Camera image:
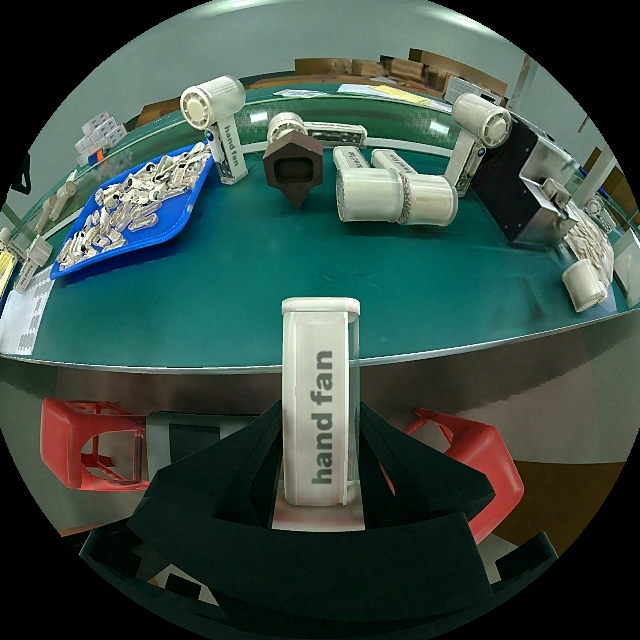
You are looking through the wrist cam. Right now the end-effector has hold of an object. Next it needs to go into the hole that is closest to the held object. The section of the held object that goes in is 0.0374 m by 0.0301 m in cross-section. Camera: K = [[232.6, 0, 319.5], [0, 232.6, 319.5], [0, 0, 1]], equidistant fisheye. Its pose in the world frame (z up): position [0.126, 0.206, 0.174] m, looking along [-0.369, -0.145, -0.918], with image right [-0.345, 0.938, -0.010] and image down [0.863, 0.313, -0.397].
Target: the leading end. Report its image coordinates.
(320, 305)

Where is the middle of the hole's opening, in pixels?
(293, 170)

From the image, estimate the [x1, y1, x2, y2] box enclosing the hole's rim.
[273, 157, 313, 183]

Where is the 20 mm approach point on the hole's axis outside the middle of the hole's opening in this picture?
(291, 181)

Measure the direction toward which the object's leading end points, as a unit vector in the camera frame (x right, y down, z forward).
[0.00, -0.98, 0.20]

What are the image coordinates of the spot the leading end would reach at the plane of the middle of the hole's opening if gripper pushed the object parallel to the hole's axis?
(319, 157)

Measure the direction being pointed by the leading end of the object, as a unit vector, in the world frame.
[-0.92, -0.34, 0.20]

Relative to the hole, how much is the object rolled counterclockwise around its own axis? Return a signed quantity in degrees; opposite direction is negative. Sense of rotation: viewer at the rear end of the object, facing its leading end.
-1

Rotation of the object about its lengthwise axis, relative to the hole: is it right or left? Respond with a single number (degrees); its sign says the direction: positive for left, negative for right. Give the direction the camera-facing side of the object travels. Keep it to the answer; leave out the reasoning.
-1

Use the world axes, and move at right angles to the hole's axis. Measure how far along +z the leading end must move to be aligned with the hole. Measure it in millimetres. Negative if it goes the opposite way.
-14.0

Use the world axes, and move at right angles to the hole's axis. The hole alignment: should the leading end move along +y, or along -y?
-y

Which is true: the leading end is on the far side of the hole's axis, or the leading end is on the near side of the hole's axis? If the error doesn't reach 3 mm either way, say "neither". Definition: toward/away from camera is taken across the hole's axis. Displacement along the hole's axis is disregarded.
near side

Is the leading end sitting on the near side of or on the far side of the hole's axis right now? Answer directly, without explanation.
near side

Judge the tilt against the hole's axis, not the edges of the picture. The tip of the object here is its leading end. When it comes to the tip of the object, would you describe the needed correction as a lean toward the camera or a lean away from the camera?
Away

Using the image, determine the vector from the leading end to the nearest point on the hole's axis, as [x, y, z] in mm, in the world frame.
[8.9, -24.1, -14.0]

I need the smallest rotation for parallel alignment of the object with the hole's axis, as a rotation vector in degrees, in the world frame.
[4, -11, 0]

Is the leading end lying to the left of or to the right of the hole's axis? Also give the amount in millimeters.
23.8 mm right
